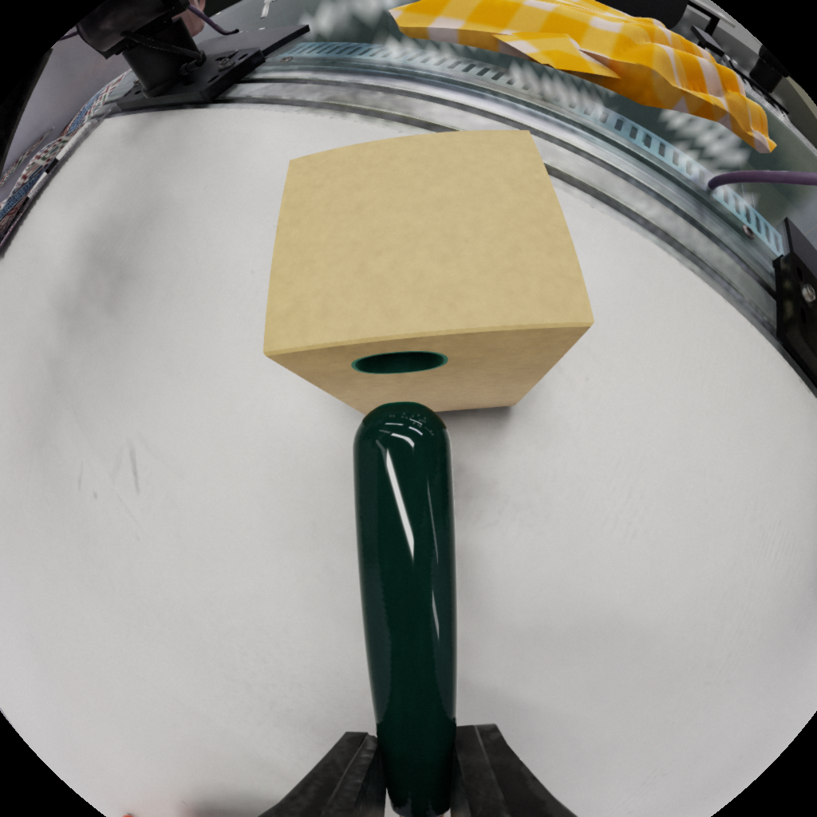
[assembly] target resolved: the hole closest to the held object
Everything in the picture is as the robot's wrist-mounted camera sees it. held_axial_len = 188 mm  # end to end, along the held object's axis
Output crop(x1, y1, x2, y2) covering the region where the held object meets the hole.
crop(150, 300, 630, 780)
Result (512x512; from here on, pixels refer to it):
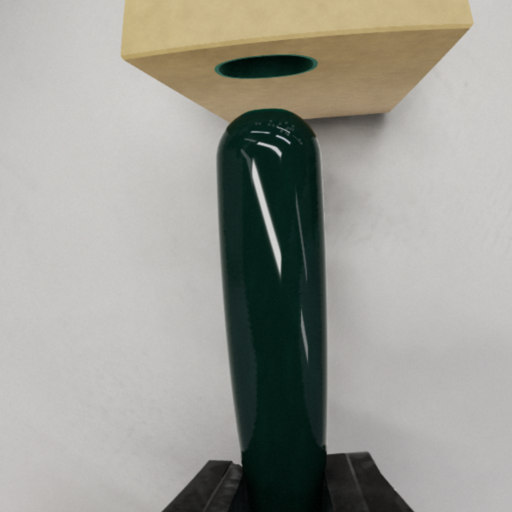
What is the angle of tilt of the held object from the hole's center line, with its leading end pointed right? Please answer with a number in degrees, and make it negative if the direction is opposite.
0.8
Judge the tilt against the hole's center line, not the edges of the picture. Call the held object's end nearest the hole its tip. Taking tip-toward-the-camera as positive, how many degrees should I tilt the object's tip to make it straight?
5.6 degrees
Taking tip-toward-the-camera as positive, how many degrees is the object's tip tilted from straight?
-5.6 degrees
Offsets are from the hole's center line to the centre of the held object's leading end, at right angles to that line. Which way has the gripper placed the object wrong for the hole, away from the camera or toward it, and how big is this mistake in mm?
Toward the camera, 5.8 mm.
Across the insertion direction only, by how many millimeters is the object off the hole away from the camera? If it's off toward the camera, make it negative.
-5.8 mm
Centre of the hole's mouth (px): (266, 67)
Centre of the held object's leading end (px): (266, 111)
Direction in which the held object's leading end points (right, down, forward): [-0.04, -0.96, 0.26]
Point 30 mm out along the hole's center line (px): (276, 258)
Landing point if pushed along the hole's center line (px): (263, 56)
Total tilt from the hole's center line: 5.6°
